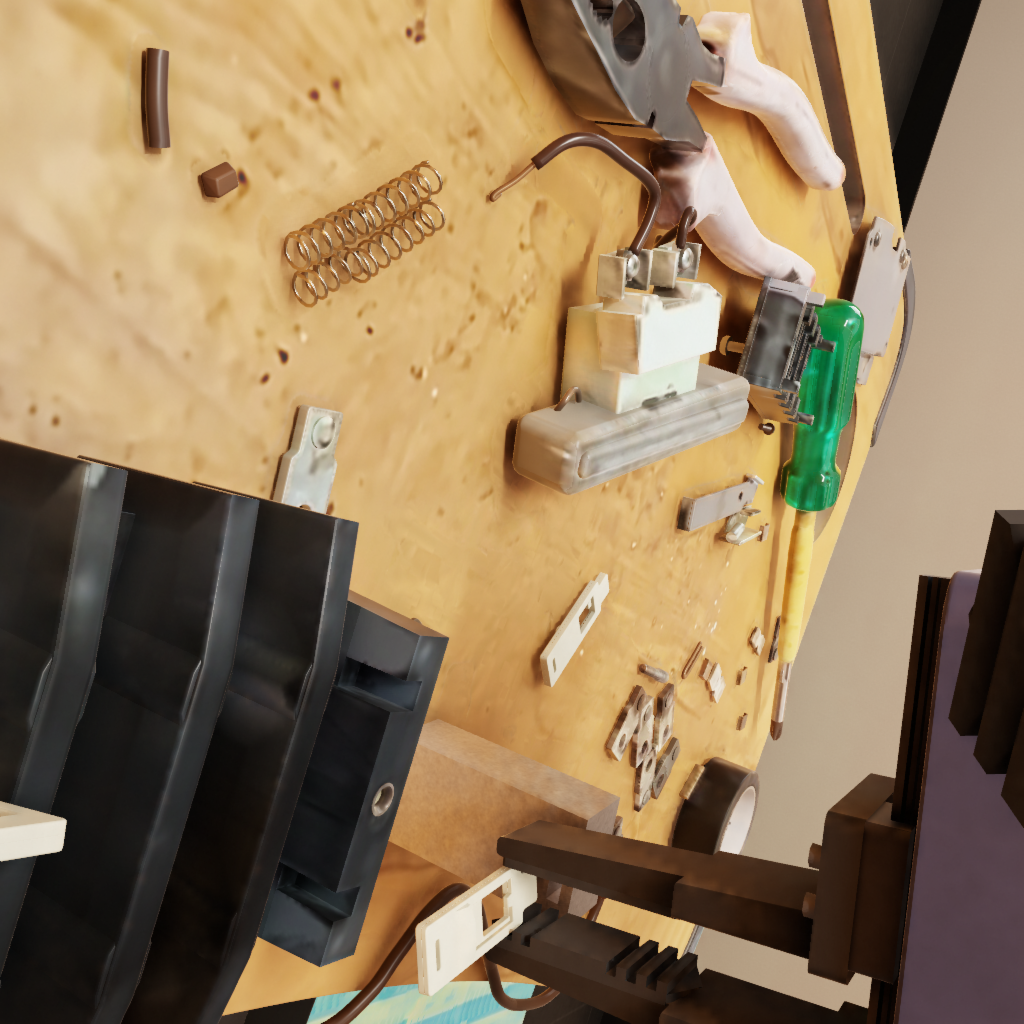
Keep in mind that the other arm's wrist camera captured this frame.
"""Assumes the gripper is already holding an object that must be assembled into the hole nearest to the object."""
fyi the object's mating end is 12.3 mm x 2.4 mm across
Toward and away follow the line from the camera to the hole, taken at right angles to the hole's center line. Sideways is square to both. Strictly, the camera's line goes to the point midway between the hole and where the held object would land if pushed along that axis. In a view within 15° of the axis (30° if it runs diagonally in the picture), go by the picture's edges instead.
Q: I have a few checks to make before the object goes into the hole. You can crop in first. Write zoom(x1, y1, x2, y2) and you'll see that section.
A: zoom(410, 780, 610, 980)
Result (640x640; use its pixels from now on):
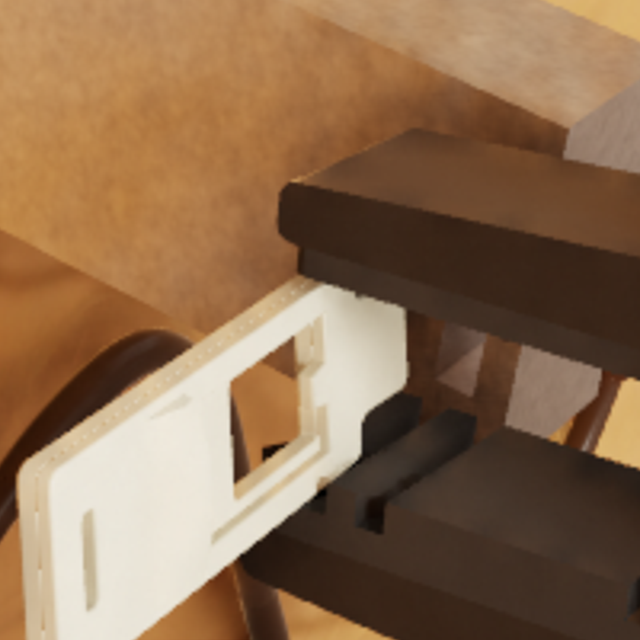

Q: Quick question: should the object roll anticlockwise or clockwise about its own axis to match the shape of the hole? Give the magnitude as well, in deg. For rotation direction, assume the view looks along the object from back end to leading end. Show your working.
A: Across its leading end, its midline runs from (387, 262) to (392, 381)
Matched to the hole, that would run from (401, 267) to (378, 376)
So it's rolled about 16° anticlockwise
Answer: clockwise, 16°

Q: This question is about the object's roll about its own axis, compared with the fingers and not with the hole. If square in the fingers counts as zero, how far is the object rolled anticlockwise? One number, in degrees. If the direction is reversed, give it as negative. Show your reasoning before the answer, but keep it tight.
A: Across its leading end, its midline runs from (387, 262) to (392, 381)
Square in the fingers, that would run from (393, 264) to (386, 379)
So it's rolled about 7° anticlockwise
Answer: 7

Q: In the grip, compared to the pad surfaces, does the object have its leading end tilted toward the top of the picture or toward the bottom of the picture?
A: up

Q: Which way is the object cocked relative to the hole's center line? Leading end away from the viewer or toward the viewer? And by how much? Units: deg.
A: away, 1°

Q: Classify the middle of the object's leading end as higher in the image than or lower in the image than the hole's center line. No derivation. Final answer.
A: higher

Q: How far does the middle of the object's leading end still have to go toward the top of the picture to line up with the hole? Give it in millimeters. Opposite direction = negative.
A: -1.9

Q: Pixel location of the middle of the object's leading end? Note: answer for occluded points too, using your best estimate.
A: (390, 322)

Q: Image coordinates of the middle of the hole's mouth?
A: (471, 300)

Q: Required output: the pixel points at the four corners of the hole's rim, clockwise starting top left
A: (470, 202), (511, 221), (472, 398), (433, 378)

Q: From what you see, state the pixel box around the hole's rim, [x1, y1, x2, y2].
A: [433, 202, 511, 398]

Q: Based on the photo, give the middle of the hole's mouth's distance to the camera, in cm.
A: 24.2 cm

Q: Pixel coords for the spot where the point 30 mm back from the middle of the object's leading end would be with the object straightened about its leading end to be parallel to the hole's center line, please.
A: (125, 513)

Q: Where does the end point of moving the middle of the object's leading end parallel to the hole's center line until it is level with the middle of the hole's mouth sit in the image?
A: (474, 261)

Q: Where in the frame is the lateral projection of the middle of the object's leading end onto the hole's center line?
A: (387, 363)
